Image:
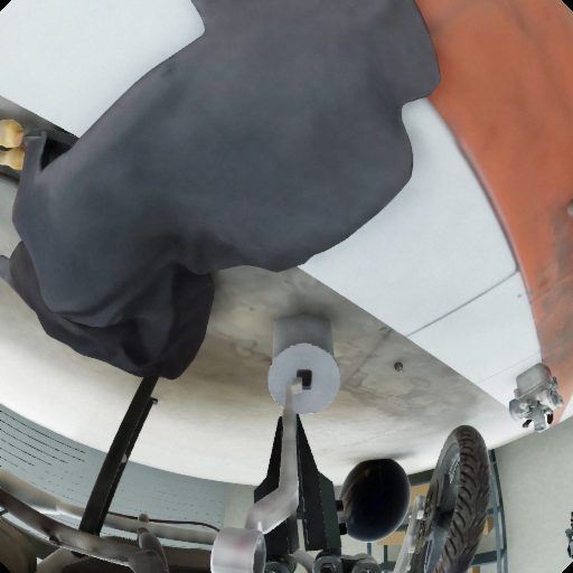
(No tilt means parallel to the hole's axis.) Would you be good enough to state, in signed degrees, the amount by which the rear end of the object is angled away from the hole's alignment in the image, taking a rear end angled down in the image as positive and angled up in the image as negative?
+3°

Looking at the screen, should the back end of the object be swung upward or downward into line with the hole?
upward

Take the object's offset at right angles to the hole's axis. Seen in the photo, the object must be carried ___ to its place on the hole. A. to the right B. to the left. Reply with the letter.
A

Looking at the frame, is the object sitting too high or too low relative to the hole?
Too low

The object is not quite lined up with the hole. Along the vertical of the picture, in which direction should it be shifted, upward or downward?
Upward

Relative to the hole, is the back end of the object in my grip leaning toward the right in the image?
Yes

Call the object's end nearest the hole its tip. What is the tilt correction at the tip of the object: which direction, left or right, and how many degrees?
Right, 2°

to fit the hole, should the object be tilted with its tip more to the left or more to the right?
right
